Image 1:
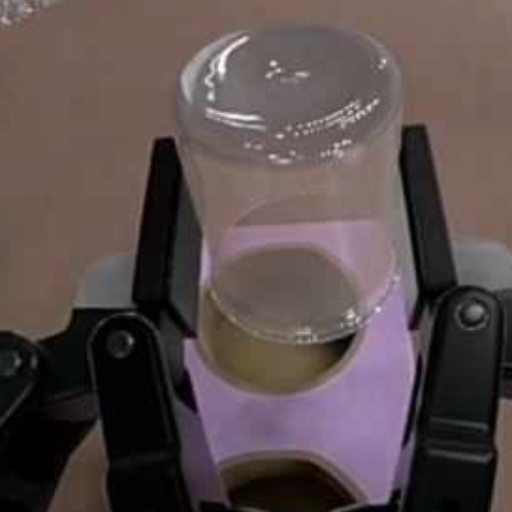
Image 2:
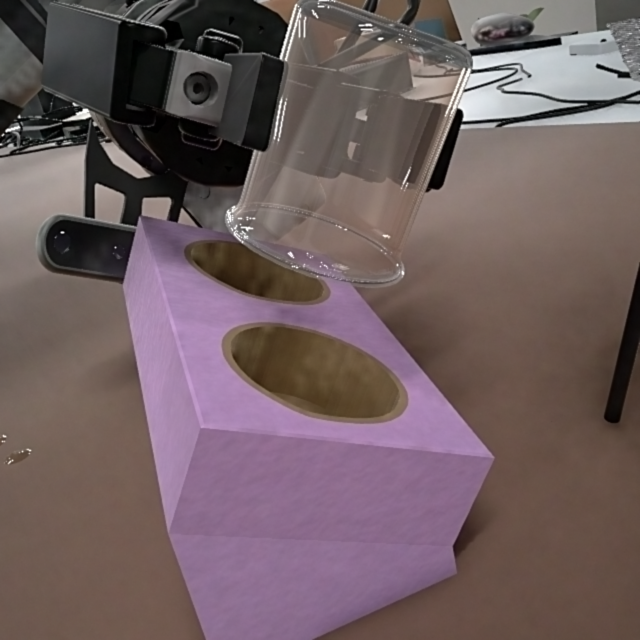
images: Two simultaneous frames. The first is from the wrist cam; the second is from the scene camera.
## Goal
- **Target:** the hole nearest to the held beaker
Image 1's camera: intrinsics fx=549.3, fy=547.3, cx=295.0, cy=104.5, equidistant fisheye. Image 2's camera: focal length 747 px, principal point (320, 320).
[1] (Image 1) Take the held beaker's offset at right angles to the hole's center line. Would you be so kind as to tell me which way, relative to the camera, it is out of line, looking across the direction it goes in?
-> Toward the camera
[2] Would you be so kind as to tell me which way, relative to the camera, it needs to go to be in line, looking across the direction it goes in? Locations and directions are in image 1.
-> Away from the camera
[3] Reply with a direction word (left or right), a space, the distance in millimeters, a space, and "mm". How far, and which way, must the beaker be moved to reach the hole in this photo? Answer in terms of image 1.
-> left 10 mm
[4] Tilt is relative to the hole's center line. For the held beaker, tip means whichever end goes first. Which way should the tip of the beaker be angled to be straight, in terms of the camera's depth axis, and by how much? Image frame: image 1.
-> Away from the camera, 2°
